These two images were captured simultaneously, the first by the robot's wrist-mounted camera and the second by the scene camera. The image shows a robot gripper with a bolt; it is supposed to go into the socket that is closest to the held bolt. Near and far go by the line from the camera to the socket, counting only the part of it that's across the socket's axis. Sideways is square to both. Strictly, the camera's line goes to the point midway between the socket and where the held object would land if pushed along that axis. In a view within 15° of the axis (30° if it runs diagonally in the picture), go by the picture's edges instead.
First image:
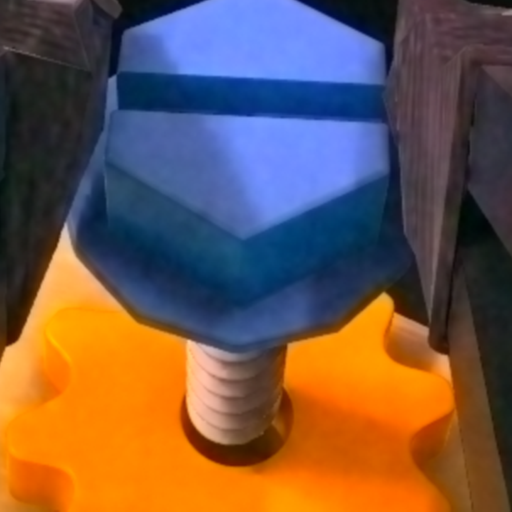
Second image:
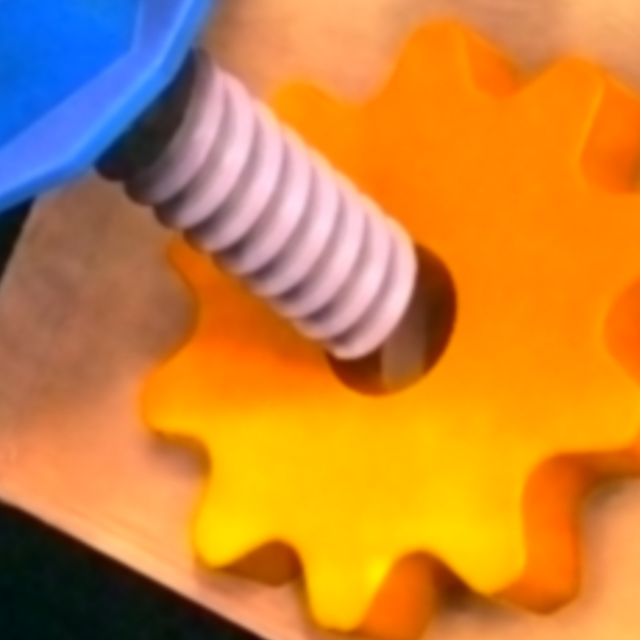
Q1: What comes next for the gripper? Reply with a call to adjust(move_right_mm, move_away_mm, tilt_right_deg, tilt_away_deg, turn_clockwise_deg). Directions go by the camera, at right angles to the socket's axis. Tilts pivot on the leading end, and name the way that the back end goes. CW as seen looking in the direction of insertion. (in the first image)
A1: adjust(0.5, 0.4, 1, 10, 0)
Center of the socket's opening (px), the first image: [237, 412]
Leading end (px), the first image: [234, 396]
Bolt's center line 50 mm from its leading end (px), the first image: [248, 154]
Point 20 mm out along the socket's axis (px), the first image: [249, 306]
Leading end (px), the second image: [369, 302]
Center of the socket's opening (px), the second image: [387, 319]
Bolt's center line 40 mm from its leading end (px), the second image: [84, 64]
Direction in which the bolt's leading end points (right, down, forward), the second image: [0.59, 0.39, 0.71]
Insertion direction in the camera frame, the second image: [0.64, 0.23, 0.74]
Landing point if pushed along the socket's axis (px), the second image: [393, 314]
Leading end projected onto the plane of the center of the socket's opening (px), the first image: [232, 415]

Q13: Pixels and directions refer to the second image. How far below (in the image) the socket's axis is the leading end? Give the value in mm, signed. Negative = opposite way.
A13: -0.6
